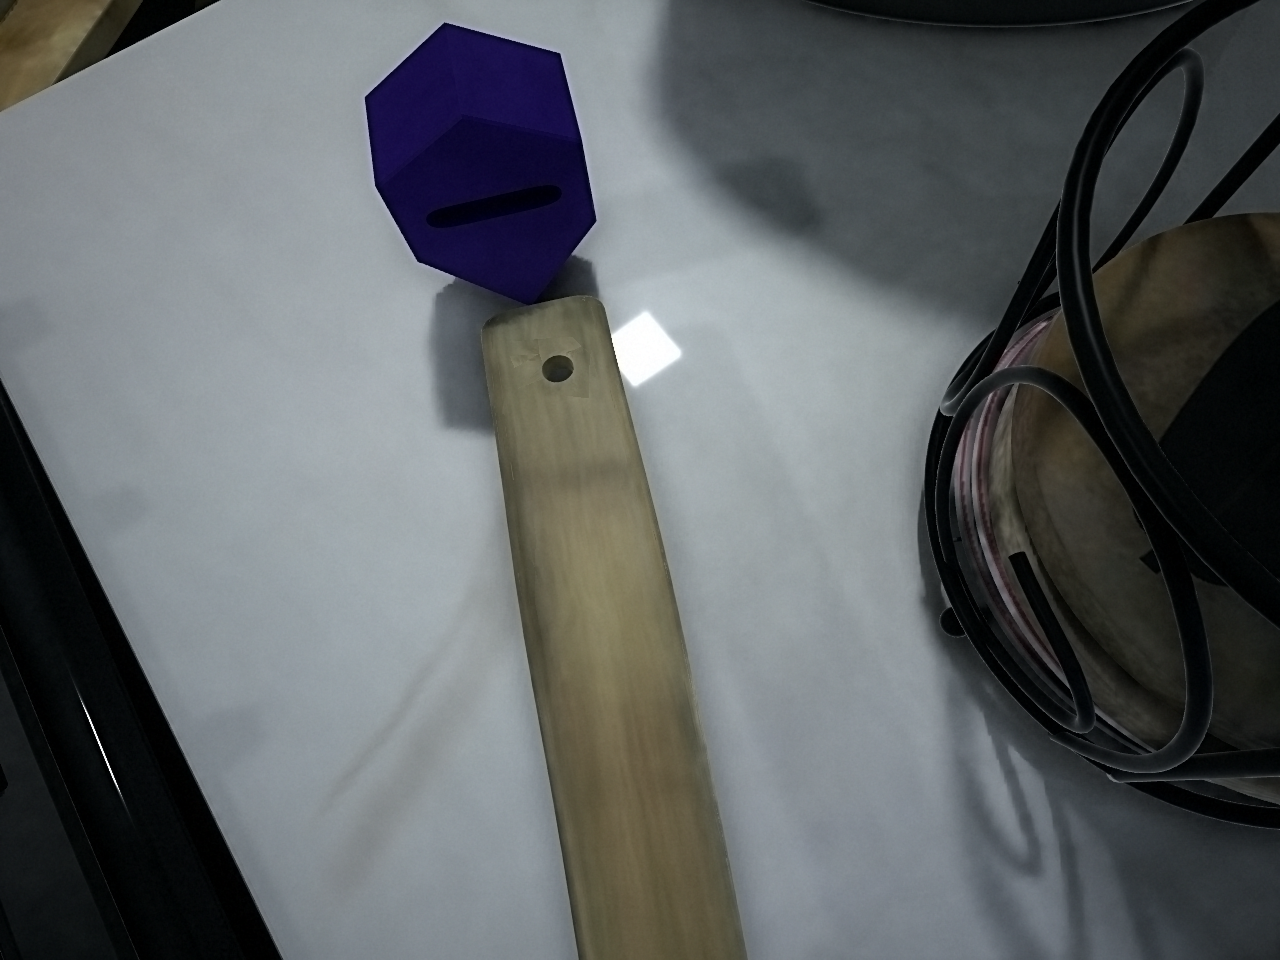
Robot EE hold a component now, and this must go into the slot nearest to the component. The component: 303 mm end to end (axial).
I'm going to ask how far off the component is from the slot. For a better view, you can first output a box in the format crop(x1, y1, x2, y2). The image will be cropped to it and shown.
crop(190, 100, 840, 750)
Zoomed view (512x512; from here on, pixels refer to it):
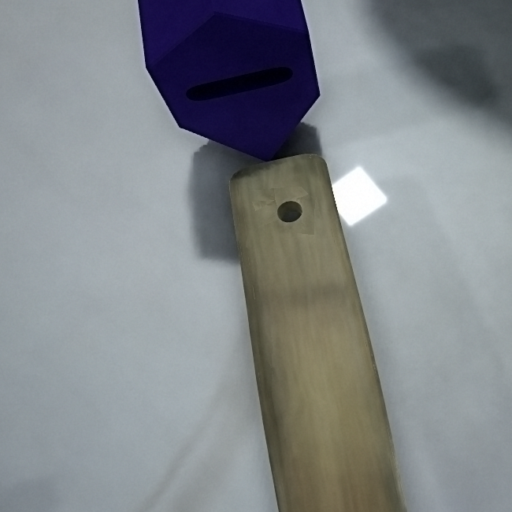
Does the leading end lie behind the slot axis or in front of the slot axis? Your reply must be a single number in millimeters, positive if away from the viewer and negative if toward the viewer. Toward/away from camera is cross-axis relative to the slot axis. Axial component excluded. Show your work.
Leading end at (276, 165), slot at (239, 84)
Gap along the axis ≈ 16.4 mm
Pushed straight in, it lands at (266, 116)
Its miss has a component of 35.9 px away from the viewer
Scale that way ≈ 2.58 px/mm
Offset = 35.9 / 2.58 = 13.9 mm
Final answer: +13.9
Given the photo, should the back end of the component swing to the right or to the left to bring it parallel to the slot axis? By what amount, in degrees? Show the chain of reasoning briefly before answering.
Leading end at (276, 165)
50 mm back along its center line: (308, 331)
If it were straight, that would be at (311, 340)
The difference has a component of 2.0 px to the left
At about 4.29 px/mm, that's 2.0 / 4.29 = 0.5 mm
Its back end leans asin(0.5 / 50) = 1° that way, so its leading end points to the right
Final answer: 1° right
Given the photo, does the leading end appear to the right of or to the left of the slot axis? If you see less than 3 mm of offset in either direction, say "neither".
Right
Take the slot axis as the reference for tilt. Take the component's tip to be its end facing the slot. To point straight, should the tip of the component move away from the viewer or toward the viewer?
toward
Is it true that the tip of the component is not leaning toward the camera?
Yes
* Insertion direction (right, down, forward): [-0.22, -0.91, 0.35]
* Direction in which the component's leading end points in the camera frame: [-0.21, -0.86, 0.46]
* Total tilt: 7°
